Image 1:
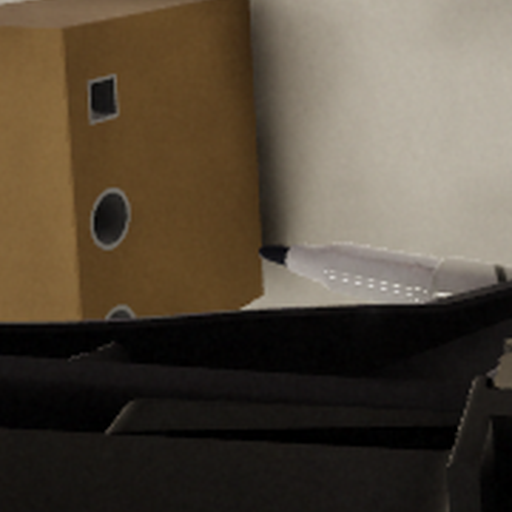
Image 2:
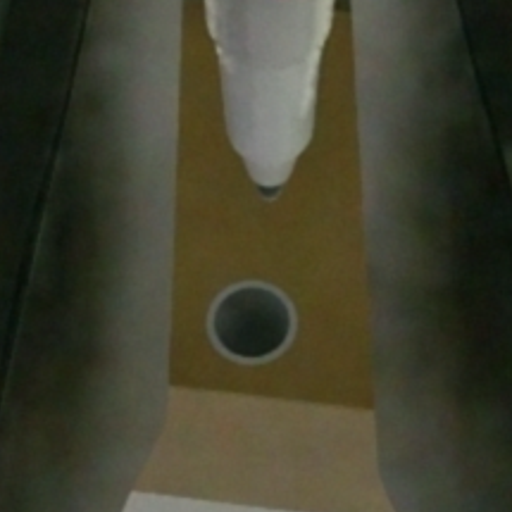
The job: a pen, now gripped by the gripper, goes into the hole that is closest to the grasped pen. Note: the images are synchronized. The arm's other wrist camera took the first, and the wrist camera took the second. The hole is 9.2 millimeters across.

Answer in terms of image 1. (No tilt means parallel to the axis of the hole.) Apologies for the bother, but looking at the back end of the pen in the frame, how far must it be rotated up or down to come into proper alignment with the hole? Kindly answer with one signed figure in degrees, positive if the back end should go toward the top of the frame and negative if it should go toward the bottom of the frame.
+4°

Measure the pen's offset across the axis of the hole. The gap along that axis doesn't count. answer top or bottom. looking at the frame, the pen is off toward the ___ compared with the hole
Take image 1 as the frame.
bottom

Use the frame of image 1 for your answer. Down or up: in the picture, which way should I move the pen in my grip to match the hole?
up

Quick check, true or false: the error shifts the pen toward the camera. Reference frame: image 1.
False

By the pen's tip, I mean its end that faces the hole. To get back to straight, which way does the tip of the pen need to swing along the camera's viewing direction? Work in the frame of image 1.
Toward the camera

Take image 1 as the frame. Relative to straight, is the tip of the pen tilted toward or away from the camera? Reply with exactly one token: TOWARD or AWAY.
AWAY
